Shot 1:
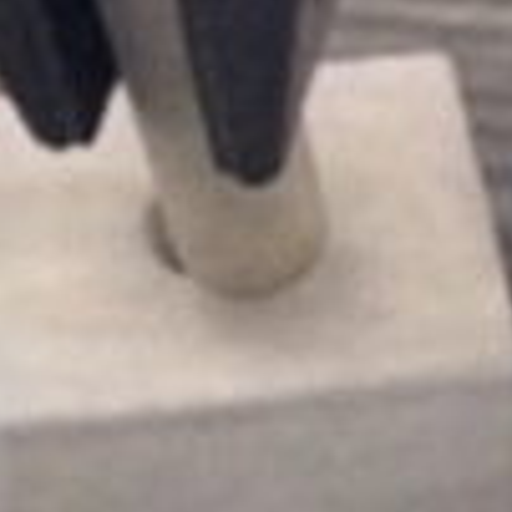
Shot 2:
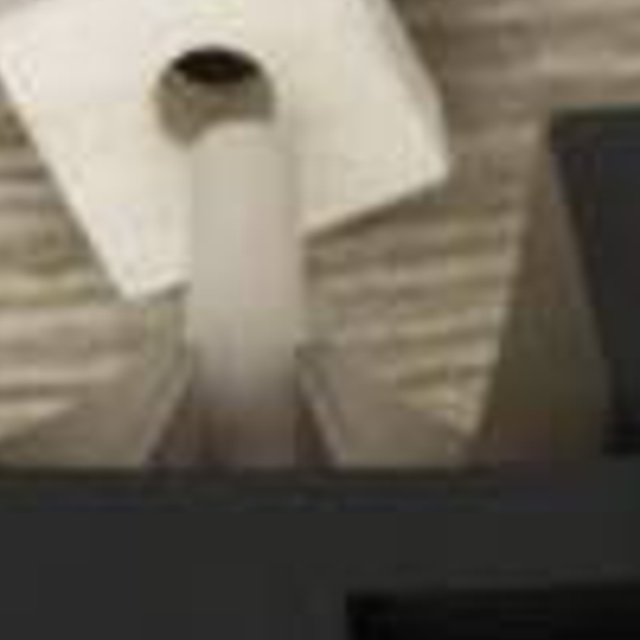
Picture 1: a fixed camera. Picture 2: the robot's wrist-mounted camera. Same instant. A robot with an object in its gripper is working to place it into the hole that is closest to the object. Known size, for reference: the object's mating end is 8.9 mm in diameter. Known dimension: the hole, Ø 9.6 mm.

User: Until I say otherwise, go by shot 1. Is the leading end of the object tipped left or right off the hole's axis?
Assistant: Right
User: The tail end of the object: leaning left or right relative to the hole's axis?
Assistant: Left
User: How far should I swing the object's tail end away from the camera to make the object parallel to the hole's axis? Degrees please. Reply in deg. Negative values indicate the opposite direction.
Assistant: 20
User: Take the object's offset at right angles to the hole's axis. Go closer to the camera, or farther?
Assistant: Farther.
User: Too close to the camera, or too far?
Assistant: Too close.
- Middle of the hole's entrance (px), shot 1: [232, 220]
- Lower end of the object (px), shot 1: [253, 234]
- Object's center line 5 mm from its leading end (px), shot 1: [241, 193]
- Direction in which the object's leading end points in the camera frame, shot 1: [0.04, 0.56, 0.83]
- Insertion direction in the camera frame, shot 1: [-0.05, 0.81, 0.58]
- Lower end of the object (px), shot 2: [244, 153]
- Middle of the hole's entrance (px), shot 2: [214, 103]
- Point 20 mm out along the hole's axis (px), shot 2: [209, 208]
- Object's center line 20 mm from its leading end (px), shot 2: [243, 341]
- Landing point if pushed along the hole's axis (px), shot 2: [245, 141]
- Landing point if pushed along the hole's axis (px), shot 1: [253, 267]
